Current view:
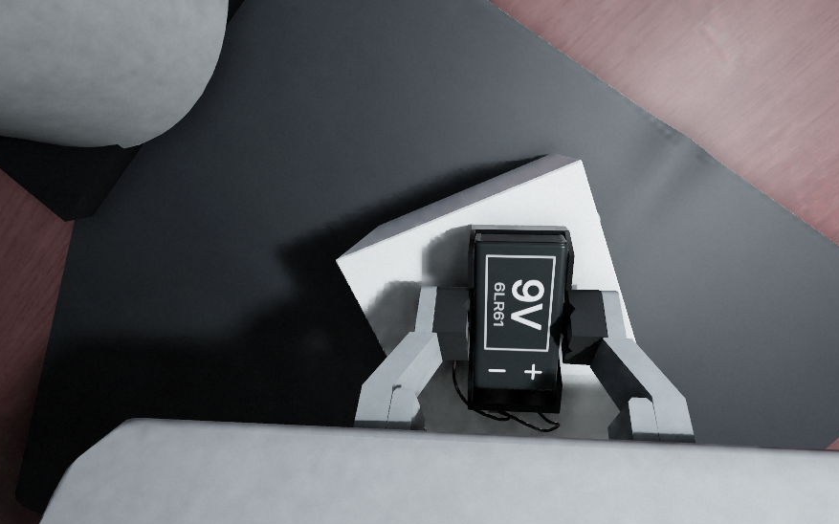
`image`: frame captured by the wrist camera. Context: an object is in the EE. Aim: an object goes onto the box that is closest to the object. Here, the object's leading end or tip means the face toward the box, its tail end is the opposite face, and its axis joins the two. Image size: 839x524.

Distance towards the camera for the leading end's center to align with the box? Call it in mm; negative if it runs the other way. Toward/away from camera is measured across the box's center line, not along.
-18.4
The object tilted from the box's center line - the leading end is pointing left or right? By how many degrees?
1 degree right
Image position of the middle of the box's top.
(509, 353)
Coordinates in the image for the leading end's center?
(514, 307)
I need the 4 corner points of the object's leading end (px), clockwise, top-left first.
(472, 224), (565, 225), (552, 380), (471, 377)
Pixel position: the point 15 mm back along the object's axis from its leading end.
(516, 325)
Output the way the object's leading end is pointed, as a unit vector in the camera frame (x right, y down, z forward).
[0.07, -0.36, 0.93]
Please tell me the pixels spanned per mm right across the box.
2.8
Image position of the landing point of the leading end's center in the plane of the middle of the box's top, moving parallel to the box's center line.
(514, 305)
